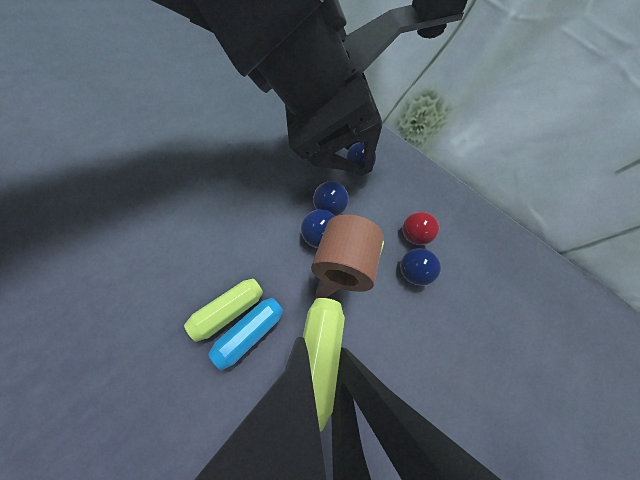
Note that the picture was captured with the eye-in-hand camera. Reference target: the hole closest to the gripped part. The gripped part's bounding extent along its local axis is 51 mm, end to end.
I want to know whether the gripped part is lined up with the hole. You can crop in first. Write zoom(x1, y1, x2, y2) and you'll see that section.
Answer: zoom(240, 240, 410, 410)
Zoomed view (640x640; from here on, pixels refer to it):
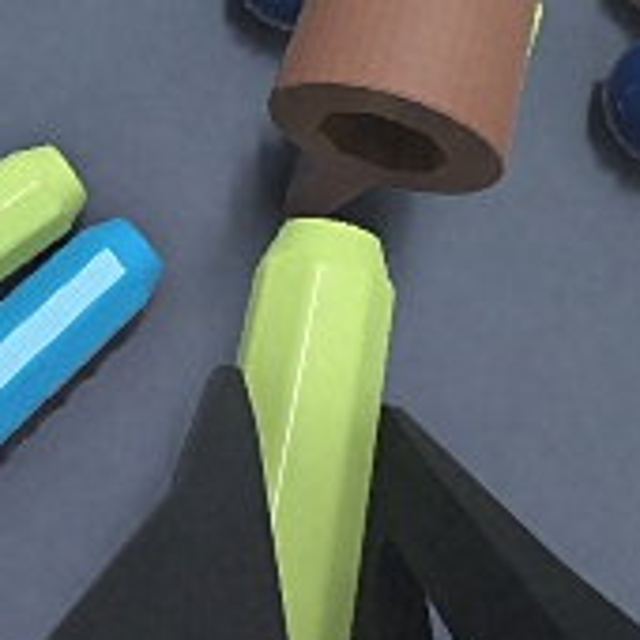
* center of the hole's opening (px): (381,143)
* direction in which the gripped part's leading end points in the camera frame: [0.19, -0.84, 0.50]
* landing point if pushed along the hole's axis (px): (362,131)
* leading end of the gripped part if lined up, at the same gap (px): (353,244)
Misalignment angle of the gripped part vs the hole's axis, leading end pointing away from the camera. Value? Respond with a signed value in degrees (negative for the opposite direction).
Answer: 0
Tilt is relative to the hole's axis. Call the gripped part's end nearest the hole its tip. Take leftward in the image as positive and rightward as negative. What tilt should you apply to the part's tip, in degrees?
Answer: -7°
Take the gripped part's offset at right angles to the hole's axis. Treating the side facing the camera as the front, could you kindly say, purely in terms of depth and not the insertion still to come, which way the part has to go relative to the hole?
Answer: Toward the back
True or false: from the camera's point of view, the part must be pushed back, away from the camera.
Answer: True
